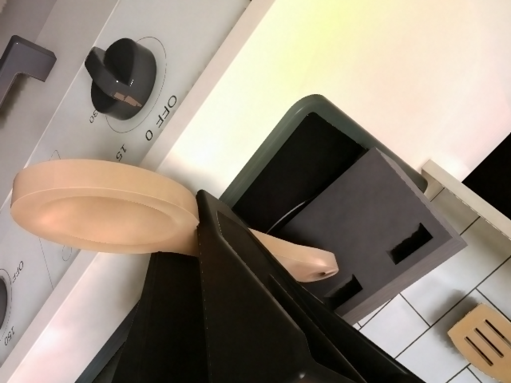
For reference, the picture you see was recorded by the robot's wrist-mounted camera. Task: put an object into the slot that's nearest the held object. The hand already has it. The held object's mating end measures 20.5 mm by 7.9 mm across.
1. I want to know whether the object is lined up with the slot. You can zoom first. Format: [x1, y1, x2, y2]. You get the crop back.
[240, 190, 400, 350]
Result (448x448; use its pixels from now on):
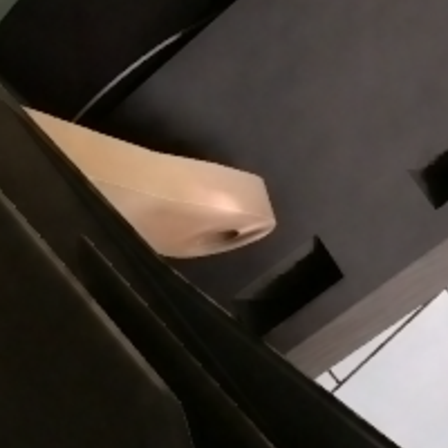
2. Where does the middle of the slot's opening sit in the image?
[285, 288]
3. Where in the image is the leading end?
[239, 224]
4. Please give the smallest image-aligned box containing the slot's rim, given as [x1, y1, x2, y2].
[229, 233, 344, 342]
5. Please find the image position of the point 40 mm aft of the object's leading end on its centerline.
[119, 189]
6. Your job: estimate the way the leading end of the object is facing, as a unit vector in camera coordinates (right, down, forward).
[0.60, 0.28, 0.75]
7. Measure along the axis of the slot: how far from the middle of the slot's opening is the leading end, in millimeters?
8.2 mm
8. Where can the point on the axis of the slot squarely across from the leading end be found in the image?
[264, 287]
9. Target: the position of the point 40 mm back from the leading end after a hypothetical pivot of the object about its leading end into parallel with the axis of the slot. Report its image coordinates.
[114, 210]
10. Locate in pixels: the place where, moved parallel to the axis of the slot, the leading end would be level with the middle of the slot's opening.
[260, 226]
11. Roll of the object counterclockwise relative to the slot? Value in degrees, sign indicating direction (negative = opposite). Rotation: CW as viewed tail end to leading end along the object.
-15
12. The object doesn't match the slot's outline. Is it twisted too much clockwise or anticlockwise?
clockwise
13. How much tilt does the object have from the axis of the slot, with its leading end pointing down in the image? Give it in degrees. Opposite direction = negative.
5
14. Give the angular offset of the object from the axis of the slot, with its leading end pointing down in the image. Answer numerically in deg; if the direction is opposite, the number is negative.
5
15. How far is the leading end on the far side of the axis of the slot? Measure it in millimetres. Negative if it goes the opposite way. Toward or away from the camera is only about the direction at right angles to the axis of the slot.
5.2
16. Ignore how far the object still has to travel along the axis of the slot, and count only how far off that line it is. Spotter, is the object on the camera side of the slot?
No
